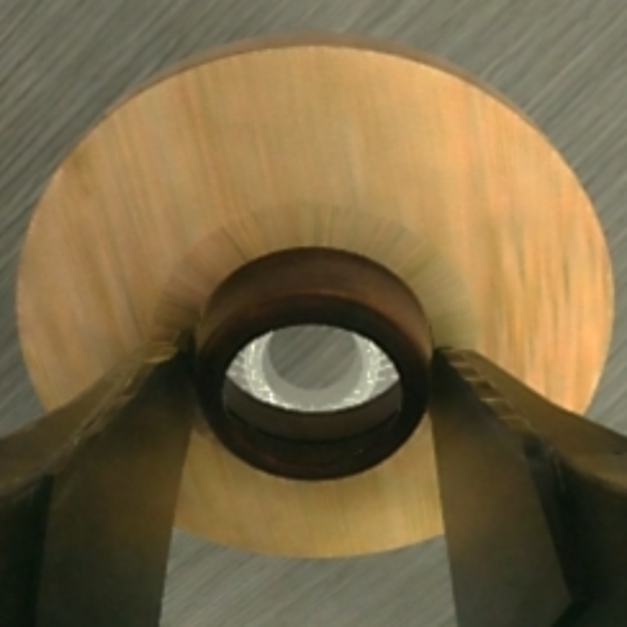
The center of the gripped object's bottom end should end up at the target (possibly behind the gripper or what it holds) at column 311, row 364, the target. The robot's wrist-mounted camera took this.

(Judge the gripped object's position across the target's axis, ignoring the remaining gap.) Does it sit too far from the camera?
No.
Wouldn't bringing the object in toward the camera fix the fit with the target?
No
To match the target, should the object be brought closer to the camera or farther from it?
Farther
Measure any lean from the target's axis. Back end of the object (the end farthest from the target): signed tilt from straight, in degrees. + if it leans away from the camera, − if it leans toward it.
15°
